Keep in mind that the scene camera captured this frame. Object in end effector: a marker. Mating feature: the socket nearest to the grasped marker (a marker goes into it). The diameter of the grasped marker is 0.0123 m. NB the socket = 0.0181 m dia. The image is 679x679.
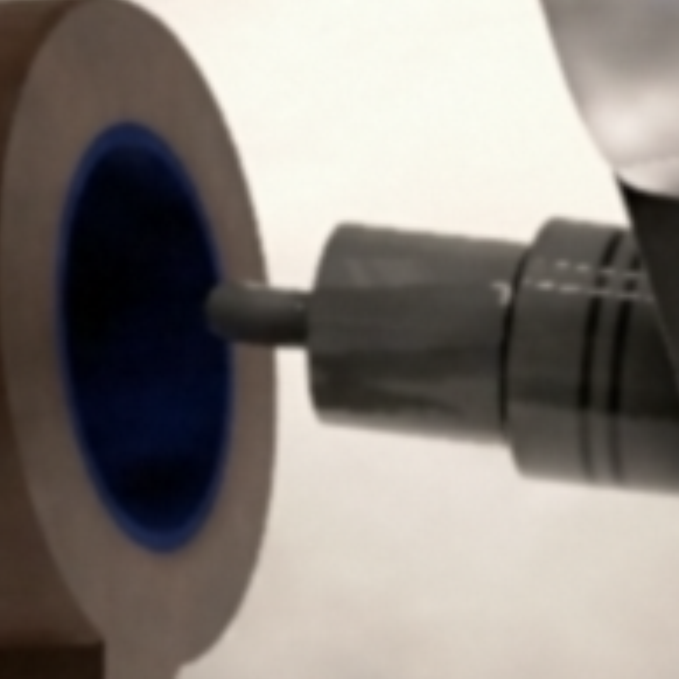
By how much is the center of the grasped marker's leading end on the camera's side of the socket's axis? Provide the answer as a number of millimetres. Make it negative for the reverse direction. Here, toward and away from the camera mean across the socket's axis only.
-2.7

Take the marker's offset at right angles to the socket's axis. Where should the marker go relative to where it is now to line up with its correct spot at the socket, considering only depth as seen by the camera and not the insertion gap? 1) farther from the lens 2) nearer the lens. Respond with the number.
2

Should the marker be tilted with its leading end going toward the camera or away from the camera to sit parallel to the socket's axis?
Away

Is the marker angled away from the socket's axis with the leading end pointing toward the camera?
Yes

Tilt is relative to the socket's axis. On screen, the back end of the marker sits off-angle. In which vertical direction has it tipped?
Down

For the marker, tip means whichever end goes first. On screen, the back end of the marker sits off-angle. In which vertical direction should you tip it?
Up

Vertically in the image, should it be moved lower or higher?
Lower

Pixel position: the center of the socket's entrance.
(149,340)

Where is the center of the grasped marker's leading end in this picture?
(205,308)

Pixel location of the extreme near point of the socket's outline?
(66,346)

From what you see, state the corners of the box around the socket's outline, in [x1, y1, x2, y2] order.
[63, 142, 227, 533]

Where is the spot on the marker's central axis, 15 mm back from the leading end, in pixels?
(505,345)

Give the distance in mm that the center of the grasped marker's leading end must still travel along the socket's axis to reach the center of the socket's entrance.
1.9 mm

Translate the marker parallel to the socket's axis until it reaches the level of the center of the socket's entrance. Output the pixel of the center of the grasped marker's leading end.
(170,310)

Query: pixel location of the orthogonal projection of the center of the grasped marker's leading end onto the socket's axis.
(185,338)

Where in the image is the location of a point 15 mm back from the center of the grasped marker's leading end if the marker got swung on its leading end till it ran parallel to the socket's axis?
(498,290)
